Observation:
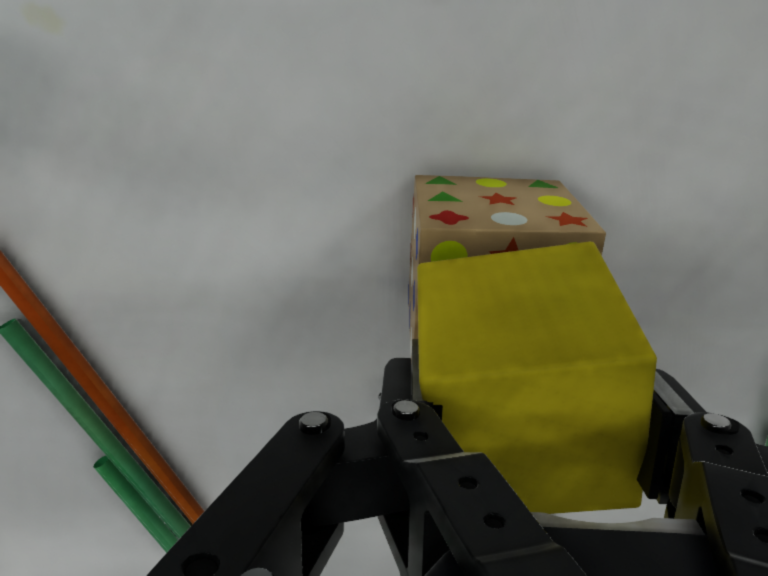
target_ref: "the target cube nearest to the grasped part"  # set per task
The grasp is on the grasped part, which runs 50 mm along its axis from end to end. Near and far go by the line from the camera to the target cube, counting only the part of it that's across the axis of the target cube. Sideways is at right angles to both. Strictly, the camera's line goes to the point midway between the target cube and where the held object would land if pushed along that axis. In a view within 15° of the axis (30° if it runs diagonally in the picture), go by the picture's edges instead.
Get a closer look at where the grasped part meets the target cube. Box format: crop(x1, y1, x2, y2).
crop(320, 160, 680, 520)
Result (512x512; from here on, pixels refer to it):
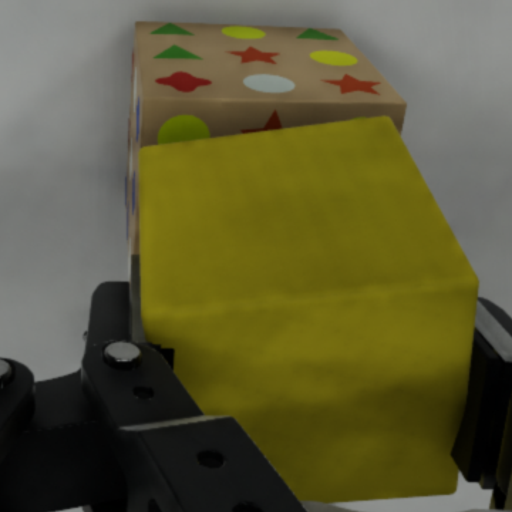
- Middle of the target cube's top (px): (262, 217)
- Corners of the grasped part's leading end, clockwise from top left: (136, 144), (390, 112), (385, 304), (166, 326)
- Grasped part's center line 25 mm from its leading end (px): (286, 308)
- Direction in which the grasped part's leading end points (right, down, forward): [0.04, -0.55, 0.84]
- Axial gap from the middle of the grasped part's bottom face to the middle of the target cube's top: 3.7 mm
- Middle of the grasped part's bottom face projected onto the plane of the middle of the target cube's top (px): (265, 220)
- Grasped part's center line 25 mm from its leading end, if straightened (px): (292, 297)
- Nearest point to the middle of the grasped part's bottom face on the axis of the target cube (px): (265, 225)

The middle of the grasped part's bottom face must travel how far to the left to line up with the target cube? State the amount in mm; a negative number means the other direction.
+0.4

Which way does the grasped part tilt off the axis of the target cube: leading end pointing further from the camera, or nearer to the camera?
Nearer

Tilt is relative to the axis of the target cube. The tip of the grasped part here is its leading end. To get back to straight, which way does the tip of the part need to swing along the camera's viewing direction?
Away from the camera

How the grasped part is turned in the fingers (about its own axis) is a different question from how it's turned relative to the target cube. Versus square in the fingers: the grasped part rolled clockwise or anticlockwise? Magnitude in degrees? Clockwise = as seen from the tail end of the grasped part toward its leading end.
10.2° anticlockwise

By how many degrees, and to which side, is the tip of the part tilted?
3.7° to the right

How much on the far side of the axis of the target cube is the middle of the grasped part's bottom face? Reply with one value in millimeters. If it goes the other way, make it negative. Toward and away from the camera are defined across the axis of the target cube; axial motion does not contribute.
+1.0

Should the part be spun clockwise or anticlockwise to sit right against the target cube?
clockwise

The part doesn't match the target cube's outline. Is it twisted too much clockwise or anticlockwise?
anticlockwise

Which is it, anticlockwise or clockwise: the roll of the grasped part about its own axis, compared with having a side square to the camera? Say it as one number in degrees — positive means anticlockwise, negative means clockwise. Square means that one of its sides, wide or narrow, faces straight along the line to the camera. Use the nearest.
-7.3
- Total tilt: 5.9°
